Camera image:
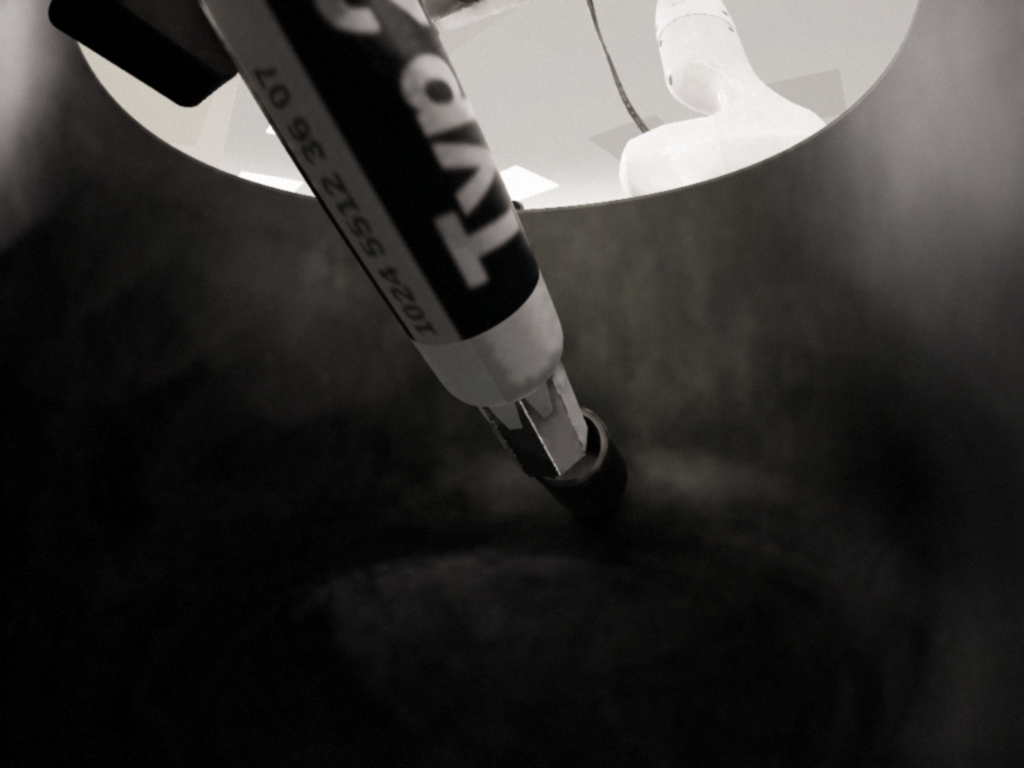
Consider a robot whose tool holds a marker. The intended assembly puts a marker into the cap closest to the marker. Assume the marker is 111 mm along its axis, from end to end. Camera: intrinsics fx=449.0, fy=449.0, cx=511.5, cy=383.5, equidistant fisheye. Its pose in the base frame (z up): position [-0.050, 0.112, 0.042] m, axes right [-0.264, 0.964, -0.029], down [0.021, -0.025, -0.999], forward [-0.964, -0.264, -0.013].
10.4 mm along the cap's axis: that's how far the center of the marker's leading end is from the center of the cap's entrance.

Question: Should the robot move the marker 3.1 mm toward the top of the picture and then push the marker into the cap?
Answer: Not yet. Tilt the marker's tail end 2 deg right and 16 deg toward the bottom of the picture, pivoting on its leading end. Then make that move, and guide it straight in.

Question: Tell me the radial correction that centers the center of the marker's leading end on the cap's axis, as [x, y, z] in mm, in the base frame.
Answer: [-1.4, 0.0, 2.8]

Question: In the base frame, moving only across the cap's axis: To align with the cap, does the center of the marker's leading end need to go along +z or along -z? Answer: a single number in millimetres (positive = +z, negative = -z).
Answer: 2.8

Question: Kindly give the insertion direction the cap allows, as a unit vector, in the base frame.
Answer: [-0.89, 0.09, -0.45]

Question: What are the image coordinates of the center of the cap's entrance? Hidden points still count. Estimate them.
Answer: (565, 445)

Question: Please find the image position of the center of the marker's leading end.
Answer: (549, 443)

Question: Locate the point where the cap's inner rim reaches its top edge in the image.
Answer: (563, 411)

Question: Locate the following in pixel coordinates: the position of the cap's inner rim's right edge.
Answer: (601, 440)

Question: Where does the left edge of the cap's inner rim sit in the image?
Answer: (530, 449)

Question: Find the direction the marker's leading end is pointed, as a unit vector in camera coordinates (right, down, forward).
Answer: [0.36, 0.65, 0.67]

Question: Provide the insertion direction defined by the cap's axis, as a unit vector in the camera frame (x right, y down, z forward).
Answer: [0.33, 0.43, 0.84]

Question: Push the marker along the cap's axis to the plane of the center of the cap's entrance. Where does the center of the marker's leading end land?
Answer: (564, 461)

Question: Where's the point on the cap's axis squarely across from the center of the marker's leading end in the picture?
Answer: (550, 425)
